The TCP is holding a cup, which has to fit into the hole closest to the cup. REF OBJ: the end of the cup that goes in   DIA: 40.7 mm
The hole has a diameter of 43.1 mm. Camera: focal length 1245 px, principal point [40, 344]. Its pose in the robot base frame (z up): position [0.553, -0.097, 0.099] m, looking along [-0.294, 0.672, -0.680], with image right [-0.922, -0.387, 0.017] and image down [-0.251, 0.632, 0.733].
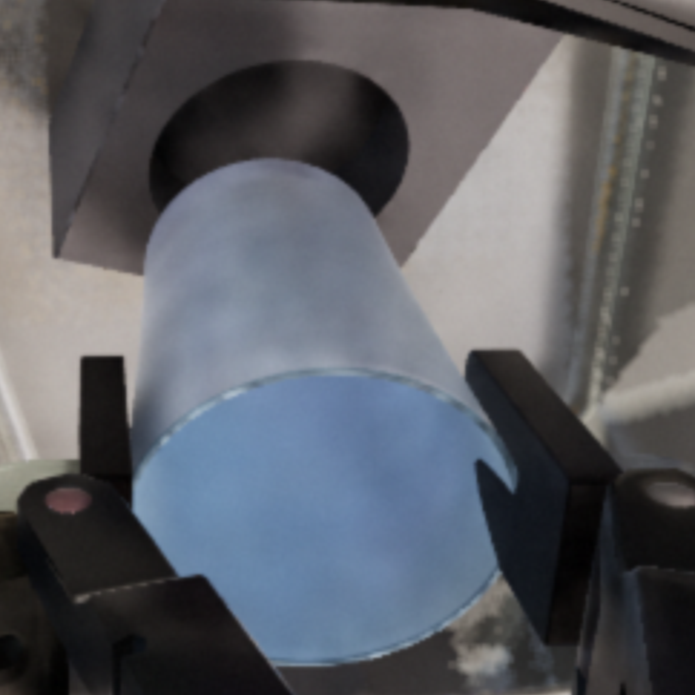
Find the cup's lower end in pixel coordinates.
[261, 261]

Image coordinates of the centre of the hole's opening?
[277, 168]

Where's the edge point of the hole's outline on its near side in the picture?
[256, 63]

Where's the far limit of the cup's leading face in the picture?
[282, 354]

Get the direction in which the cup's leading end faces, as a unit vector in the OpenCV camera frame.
[0.04, -0.55, 0.83]

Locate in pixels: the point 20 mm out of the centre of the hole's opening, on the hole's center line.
[296, 250]

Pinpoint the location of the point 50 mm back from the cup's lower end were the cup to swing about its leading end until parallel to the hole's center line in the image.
[310, 507]

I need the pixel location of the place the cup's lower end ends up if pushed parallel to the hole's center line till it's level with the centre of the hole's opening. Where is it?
[252, 216]

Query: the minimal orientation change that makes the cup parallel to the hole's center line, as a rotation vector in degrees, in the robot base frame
[-11, -8, 0]

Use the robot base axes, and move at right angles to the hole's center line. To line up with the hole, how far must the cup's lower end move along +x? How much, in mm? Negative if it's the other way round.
1.4

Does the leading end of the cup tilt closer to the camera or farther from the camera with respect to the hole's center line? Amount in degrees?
farther, 14°

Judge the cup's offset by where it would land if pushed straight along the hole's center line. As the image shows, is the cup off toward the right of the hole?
No

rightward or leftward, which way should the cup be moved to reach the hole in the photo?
rightward

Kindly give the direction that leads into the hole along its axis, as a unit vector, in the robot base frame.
[0.00, 0.00, -1.00]

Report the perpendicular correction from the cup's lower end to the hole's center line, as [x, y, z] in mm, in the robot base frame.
[1.4, -10.9, 0.0]

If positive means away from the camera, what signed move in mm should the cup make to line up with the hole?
-9.3 mm
